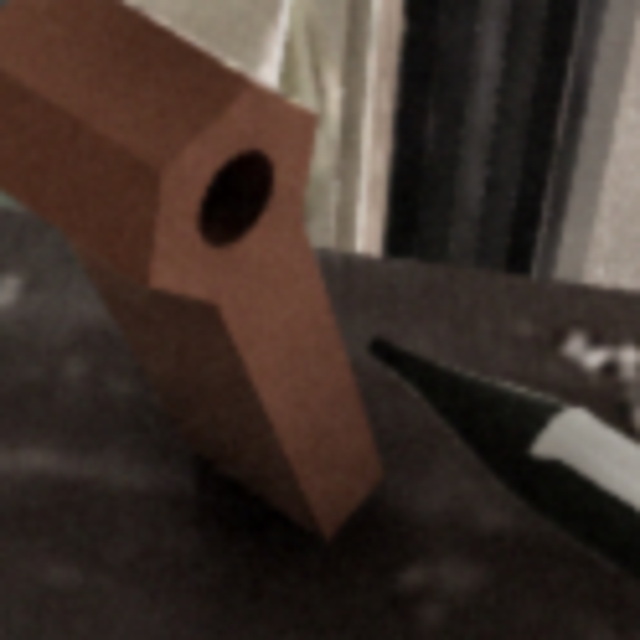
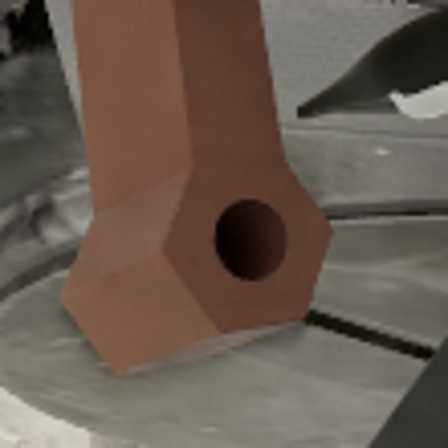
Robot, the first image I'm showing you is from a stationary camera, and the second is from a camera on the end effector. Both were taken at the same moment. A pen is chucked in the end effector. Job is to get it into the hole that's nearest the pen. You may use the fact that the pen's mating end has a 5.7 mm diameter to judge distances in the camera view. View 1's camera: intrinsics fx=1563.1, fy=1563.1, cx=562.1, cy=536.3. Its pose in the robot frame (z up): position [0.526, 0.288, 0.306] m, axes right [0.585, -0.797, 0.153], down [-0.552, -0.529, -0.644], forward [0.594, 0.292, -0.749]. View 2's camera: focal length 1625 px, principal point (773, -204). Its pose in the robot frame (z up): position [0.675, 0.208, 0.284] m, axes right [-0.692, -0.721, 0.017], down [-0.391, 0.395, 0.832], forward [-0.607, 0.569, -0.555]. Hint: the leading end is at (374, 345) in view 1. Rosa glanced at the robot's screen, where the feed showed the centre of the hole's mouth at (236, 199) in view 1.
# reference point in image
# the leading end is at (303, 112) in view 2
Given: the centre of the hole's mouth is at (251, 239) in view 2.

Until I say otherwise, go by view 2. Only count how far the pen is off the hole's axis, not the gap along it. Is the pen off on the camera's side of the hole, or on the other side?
the other side
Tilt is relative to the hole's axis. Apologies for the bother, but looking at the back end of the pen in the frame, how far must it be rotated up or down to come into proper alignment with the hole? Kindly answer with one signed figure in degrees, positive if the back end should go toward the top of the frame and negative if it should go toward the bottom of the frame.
+4°
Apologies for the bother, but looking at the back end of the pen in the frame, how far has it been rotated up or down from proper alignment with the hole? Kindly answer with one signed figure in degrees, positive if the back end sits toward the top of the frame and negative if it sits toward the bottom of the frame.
-4°
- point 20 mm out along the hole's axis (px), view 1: (442, 330)
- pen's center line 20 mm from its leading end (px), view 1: (573, 472)
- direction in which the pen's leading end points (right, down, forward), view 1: [-0.78, -0.51, 0.36]
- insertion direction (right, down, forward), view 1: [-0.80, -0.53, 0.29]
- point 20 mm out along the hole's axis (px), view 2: (367, 187)
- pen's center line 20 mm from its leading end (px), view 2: (432, 63)
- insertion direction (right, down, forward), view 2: [-0.72, 0.39, 0.57]
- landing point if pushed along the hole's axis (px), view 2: (239, 145)
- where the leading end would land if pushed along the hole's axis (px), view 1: (263, 273)
